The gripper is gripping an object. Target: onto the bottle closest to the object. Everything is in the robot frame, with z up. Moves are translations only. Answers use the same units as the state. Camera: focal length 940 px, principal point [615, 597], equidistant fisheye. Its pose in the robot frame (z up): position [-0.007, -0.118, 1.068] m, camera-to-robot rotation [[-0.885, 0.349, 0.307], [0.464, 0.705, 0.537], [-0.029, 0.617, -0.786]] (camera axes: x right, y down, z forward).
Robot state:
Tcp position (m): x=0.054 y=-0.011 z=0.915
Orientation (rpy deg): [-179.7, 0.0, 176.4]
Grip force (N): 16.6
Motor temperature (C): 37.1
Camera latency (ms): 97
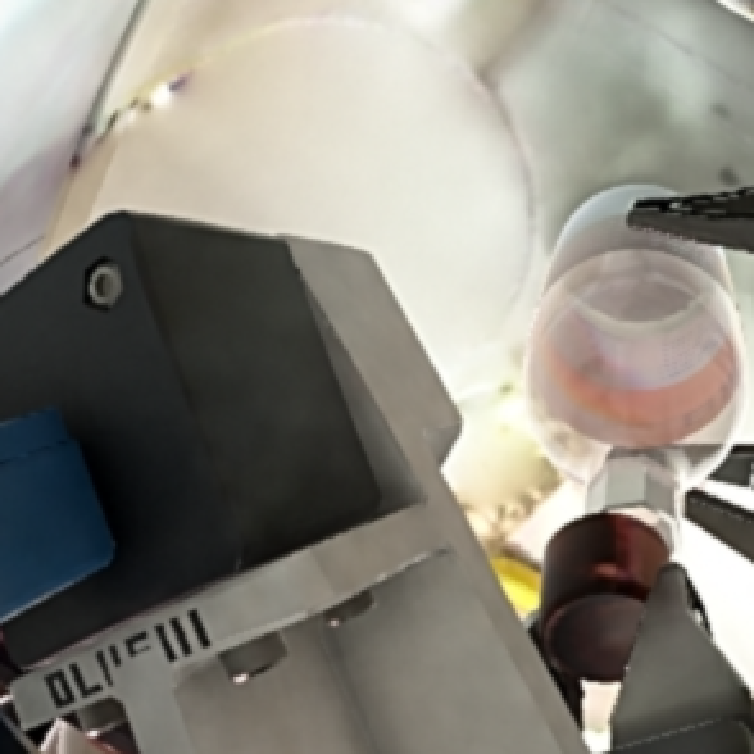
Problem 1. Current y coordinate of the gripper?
-0.011

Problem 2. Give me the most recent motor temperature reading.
37.1 C

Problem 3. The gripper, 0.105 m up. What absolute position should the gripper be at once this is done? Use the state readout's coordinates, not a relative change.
x=0.054 y=-0.011 z=1.020
